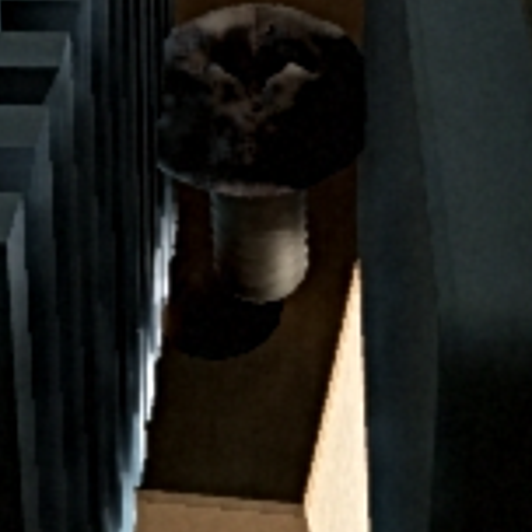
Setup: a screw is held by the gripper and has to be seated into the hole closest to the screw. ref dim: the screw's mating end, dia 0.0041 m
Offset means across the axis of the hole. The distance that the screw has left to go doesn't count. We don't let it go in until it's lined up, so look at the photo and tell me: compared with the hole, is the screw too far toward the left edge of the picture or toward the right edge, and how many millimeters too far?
Toward the right edge, 2.1 mm
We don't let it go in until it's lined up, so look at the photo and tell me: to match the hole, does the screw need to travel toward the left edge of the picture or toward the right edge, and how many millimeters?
Toward the left edge, 2.1 mm
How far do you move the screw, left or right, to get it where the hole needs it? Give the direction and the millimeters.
2.1 mm left
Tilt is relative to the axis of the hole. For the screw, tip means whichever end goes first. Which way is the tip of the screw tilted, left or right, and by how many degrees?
Left, 6 degrees
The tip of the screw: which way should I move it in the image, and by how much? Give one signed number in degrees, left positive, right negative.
-6°
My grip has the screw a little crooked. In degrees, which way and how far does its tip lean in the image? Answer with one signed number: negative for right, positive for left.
6°
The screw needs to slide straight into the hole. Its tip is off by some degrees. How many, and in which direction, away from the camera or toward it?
2 degrees, away from the camera.
